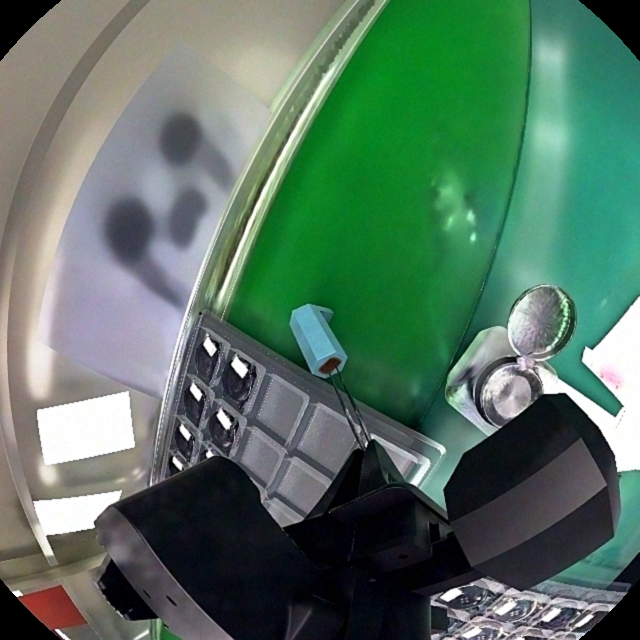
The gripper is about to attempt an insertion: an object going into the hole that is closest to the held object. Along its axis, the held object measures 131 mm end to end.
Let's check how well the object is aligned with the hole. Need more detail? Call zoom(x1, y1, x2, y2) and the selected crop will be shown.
zoom(290, 310, 390, 410)
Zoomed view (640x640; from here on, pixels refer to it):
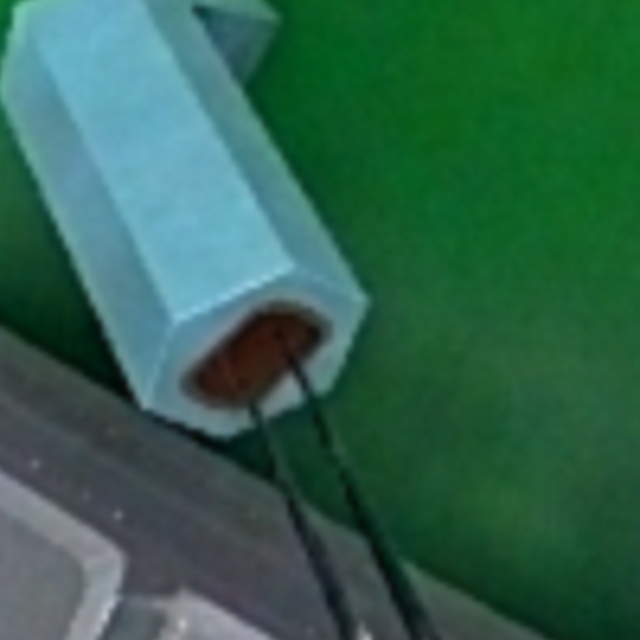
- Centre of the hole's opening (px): (257, 358)
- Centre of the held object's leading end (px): (255, 343)
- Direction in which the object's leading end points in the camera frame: [-0.33, -0.69, 0.65]
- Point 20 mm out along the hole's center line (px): (330, 495)
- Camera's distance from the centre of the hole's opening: 20.1 cm
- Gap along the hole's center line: 1.1 mm
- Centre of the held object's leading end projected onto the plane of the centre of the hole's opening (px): (251, 336)
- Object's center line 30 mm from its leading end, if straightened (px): (371, 559)
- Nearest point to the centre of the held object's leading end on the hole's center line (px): (261, 365)
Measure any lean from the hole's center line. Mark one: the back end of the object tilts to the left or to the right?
left
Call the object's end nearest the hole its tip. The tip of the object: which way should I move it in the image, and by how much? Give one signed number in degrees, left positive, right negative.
3°
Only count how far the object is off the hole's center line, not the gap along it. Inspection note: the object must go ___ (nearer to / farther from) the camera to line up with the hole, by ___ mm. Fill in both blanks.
Farther from, 4.1 mm
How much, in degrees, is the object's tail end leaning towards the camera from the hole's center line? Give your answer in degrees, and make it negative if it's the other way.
-5
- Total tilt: 6 deg
